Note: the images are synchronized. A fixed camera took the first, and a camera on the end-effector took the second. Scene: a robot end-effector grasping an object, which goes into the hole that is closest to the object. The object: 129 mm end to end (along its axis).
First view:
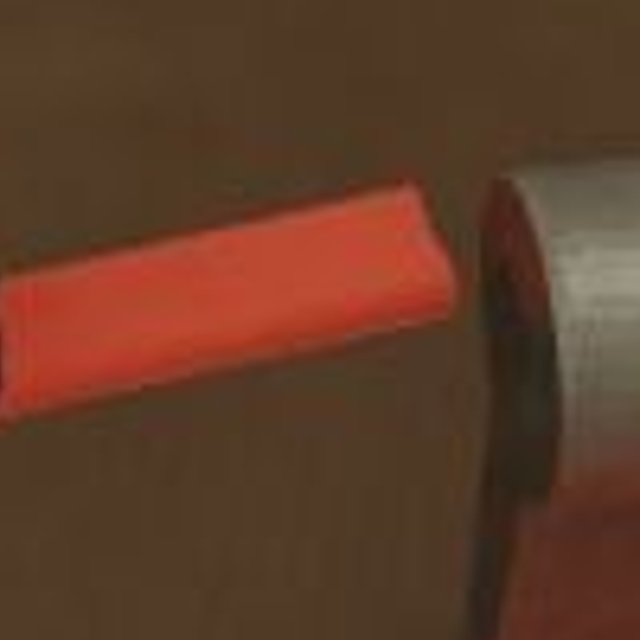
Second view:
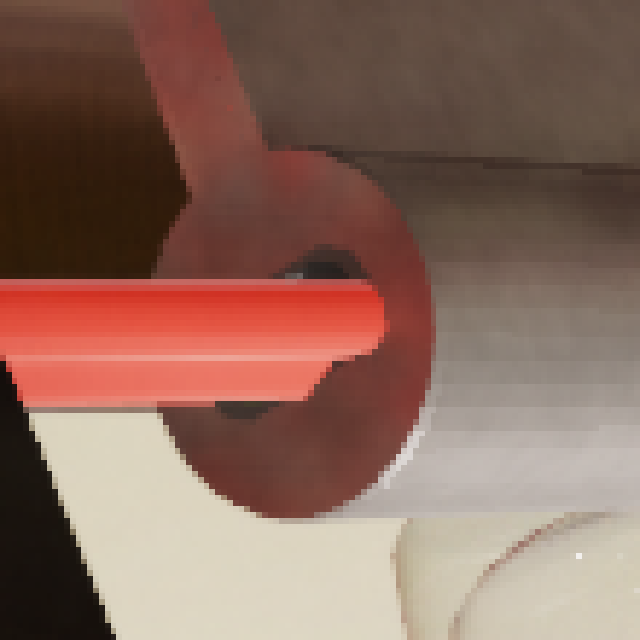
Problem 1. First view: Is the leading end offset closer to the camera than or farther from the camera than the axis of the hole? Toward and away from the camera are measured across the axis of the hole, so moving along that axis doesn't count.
Farther

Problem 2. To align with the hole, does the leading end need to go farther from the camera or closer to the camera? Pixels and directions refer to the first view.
Closer

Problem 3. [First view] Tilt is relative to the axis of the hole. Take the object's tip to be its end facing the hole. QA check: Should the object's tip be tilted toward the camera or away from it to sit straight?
The tip should be tilted 2° toward the camera.

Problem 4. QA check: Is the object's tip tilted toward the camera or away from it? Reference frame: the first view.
The tip is tilted 2° away from the camera.

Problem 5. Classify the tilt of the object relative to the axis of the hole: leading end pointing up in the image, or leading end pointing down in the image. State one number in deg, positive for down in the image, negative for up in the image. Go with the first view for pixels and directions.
-7

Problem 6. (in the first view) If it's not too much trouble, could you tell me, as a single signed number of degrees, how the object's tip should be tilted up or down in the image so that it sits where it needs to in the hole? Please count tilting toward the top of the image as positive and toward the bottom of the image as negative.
-7°
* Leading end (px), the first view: (432, 249)
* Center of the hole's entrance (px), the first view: (517, 341)
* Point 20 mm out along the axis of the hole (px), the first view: (48, 385)
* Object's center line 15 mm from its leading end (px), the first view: (92, 326)
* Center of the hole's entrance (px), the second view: (285, 333)
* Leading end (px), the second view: (326, 341)
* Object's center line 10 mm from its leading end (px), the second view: (123, 343)
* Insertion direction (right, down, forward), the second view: [0.64, 0.03, 0.76]
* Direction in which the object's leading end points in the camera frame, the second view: [0.74, 0.02, 0.67]
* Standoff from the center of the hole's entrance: 3.0 mm
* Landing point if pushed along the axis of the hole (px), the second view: (376, 341)
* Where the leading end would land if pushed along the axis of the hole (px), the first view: (503, 242)
